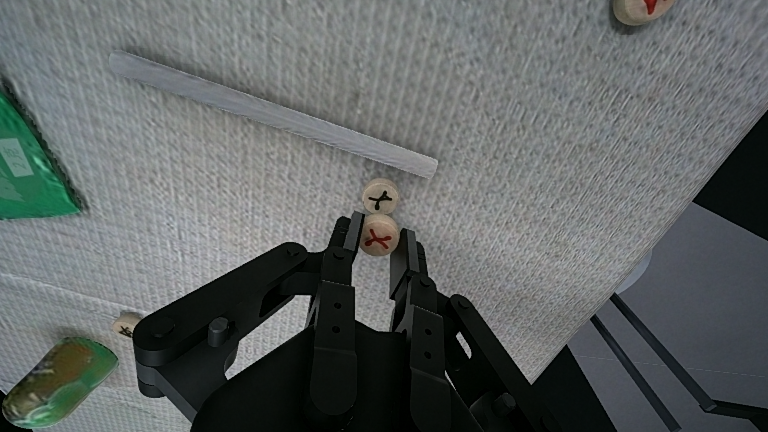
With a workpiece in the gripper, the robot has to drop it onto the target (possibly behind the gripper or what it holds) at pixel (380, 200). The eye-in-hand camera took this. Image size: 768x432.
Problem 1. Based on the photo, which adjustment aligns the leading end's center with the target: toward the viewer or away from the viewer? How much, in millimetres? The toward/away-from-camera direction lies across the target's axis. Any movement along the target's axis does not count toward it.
8.5 mm toward
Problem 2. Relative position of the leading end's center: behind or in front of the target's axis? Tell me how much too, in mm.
8.5 mm behind
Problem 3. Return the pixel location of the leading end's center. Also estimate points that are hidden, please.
(378, 230)
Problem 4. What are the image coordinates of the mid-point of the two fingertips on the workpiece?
(377, 239)
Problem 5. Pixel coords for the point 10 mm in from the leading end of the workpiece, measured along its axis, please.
(377, 239)
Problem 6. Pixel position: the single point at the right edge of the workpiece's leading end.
(398, 232)
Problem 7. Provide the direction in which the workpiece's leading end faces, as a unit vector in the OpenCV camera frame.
[0.00, -0.43, 0.90]
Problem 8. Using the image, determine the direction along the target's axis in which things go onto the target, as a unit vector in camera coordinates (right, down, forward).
[0.03, -0.50, 0.86]
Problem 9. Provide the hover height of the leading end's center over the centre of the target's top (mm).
23.2
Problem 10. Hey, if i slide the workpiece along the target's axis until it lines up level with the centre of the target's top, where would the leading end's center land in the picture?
(380, 211)
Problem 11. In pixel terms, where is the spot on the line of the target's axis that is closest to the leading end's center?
(378, 218)
